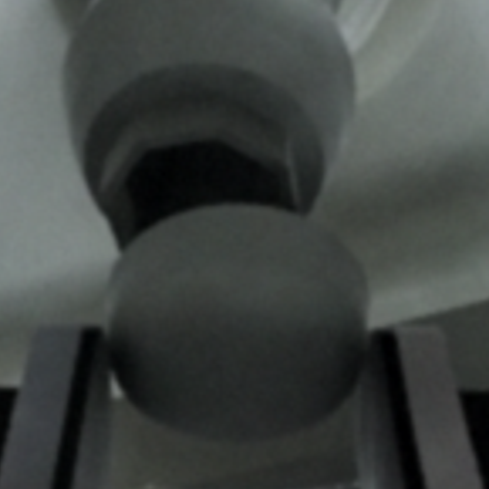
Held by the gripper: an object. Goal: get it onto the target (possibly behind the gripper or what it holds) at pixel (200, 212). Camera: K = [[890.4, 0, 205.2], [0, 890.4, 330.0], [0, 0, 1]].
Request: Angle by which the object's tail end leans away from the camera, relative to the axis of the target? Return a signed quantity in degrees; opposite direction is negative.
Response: -1.1

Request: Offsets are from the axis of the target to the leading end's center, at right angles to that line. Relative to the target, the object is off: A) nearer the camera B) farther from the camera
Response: B

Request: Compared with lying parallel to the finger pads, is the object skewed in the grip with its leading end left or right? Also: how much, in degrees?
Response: 0.2 deg right

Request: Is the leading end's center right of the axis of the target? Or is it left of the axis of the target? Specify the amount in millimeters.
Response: 4.6 mm right

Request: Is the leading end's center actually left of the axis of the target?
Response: no
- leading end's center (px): x=236, y=310
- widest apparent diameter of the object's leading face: 264 px
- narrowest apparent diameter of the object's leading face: 191 px
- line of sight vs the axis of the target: 38.6 deg
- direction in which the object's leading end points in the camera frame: [0.03, -0.71, 0.71]
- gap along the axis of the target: 10.9 mm
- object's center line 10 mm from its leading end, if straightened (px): x=235, y=376
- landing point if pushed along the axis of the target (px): x=237, y=247
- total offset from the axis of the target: 6.9 mm
